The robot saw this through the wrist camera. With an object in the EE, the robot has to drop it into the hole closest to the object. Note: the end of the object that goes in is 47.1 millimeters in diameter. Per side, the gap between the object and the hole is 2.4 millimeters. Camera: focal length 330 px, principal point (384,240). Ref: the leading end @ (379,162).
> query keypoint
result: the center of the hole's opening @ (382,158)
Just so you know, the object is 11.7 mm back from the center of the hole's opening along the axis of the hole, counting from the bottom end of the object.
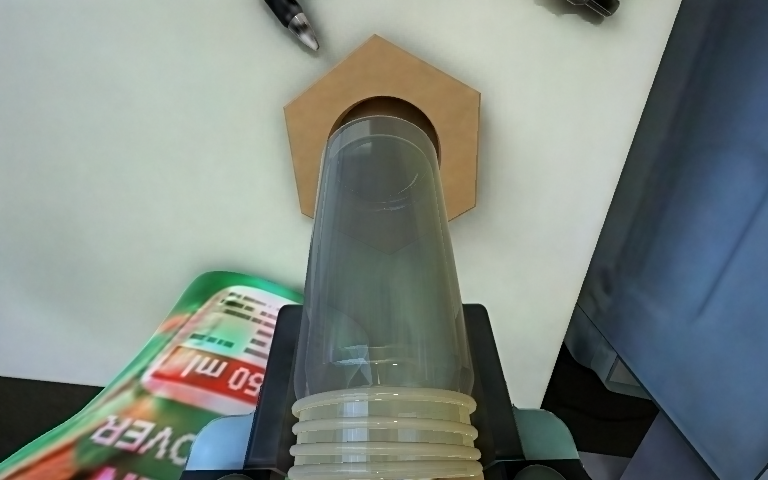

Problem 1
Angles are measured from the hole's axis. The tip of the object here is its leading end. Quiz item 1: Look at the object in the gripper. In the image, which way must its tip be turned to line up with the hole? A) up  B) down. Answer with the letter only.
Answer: B

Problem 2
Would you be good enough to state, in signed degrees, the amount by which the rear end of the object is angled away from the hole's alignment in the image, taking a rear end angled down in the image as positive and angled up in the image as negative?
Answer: +31.8°

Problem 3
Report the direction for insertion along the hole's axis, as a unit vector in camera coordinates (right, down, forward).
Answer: [0.08, -0.39, 0.92]

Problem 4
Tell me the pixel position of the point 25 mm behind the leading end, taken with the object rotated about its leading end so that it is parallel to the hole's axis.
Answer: (372,174)

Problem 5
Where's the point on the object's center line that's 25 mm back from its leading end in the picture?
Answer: (380,207)

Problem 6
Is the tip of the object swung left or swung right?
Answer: It's swung left.

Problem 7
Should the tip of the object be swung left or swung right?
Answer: It should be swung right.

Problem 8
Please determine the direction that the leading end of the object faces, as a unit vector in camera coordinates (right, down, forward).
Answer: [-0.02, -0.82, 0.58]

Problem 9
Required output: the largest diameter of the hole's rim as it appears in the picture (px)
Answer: 118

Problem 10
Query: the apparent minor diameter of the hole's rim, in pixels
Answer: 115

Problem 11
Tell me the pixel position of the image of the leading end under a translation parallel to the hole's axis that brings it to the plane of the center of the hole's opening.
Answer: (381,157)
